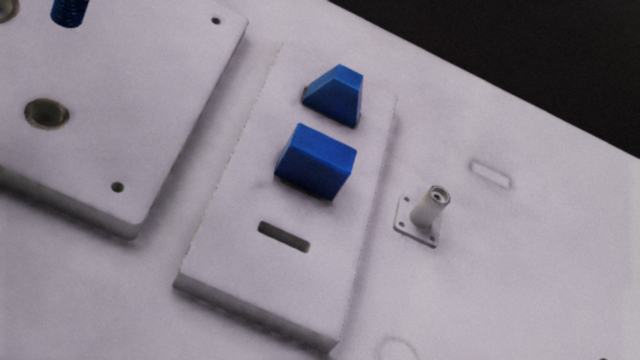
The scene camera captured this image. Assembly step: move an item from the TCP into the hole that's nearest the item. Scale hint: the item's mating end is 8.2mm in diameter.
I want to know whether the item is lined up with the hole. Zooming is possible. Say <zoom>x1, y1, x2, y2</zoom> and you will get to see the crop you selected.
<zoom>0, 0, 210, 210</zoom>
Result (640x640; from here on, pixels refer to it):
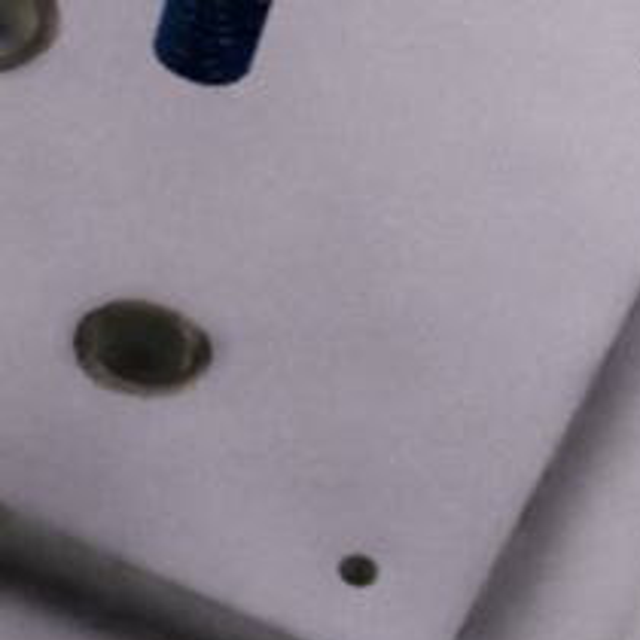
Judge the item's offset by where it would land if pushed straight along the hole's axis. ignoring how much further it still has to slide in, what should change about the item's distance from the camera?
make it closer
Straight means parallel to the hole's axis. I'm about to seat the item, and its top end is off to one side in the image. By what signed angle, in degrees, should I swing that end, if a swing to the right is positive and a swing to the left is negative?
-5°
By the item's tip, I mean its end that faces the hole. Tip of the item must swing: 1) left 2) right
2
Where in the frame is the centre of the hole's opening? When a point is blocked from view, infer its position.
(142, 347)
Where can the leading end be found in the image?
(201, 54)
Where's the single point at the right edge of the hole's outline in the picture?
(193, 357)
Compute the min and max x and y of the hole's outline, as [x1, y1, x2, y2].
[91, 311, 193, 384]
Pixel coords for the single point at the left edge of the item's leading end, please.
(152, 39)
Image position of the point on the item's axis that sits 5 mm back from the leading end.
(215, 11)
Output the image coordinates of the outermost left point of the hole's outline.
(91, 337)
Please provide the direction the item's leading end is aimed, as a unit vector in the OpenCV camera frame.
[-0.46, 0.60, 0.65]
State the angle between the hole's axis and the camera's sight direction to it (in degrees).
42°
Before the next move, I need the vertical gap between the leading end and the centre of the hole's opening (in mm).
36.5 mm
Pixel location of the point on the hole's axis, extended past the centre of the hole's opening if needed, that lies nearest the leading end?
(196, 68)
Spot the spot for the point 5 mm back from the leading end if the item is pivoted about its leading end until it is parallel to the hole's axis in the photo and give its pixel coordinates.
(210, 10)
